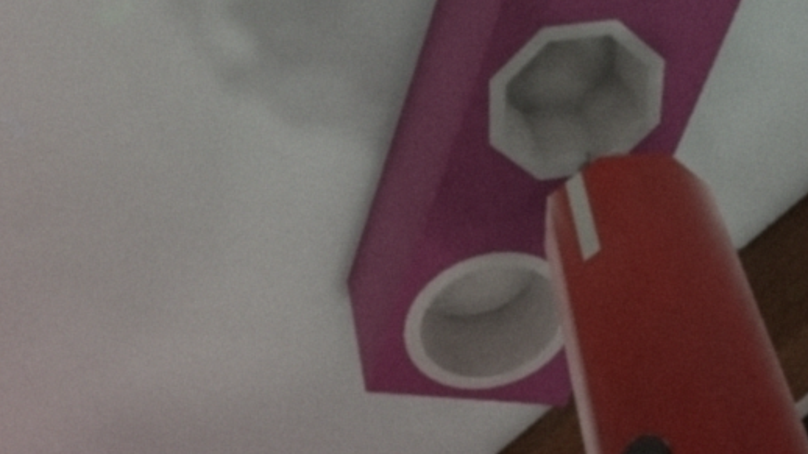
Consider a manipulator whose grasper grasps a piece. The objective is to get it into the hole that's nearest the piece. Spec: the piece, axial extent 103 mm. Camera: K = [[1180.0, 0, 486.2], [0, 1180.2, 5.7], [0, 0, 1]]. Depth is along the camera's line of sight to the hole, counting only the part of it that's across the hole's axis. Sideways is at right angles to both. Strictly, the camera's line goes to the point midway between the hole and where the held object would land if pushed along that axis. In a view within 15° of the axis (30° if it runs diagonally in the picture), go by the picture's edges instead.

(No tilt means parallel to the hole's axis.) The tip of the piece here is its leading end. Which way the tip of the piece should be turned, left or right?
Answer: It should be turned to the left.
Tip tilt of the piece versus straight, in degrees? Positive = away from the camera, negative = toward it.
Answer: -2°
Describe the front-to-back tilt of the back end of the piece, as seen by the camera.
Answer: Leaning away from the camera
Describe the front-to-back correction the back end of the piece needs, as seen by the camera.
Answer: Leaning toward the camera
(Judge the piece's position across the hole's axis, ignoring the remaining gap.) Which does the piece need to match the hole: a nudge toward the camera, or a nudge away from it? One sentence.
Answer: It needs a nudge toward the camera.
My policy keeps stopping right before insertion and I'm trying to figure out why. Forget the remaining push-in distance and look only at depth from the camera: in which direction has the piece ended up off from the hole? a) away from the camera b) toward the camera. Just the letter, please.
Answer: a
